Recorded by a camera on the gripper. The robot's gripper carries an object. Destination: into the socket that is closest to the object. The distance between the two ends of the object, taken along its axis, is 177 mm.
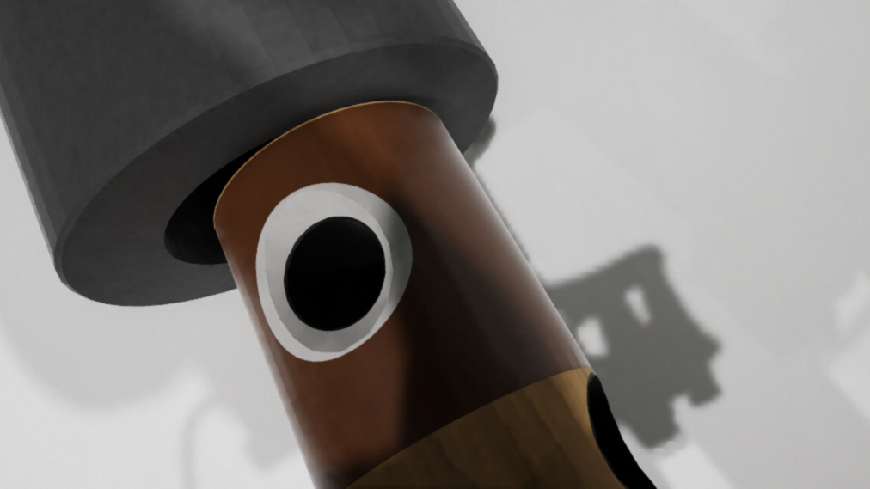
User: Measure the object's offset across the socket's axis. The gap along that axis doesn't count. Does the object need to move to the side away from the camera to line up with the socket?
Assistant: Yes
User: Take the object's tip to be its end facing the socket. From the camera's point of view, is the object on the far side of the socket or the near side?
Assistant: The near side
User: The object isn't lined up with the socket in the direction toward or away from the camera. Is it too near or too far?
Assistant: Too near
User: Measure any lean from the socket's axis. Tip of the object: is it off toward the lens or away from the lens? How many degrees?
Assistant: Away from the lens, 8°
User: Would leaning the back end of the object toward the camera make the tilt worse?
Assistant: Yes
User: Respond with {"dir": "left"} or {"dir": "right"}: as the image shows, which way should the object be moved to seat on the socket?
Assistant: {"dir": "left"}
